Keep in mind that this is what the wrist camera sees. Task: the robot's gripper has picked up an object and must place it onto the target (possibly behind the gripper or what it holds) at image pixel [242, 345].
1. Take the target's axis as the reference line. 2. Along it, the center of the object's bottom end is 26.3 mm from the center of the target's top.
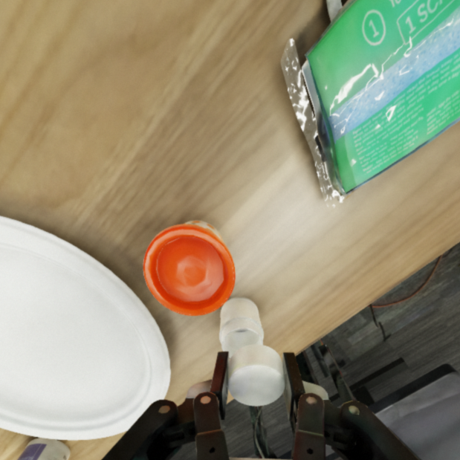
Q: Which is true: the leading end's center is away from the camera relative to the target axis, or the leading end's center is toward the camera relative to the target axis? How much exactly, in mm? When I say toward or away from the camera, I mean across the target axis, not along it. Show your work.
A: Leading end at (255, 365), target at (242, 345)
Gap along the axis ≈ 26.3 mm
Pushed straight on, it lands at (252, 341)
Its miss has a component of 3.1 px toward the camera
Scale that way ≈ 1.16 px/mm
Offset = 3.1 / 1.16 = 2.7 mm
=> Toward, 2.7 mm
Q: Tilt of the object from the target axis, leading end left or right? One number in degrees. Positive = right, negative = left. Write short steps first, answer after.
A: Leading end at (255, 365)
20 mm back along its center line: (256, 388)
If it were straight, that would be at (258, 387)
The difference has a component of 2.2 px left
At about 1.78 px/mm, that's 2.2 / 1.78 = 1.2 mm
Its tail end leans asin(1.2 / 20) = 3° that way, so its leading end points right
=> 3
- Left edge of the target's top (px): (221, 347)
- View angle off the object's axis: 41 degrees
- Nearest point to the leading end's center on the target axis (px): (244, 369)
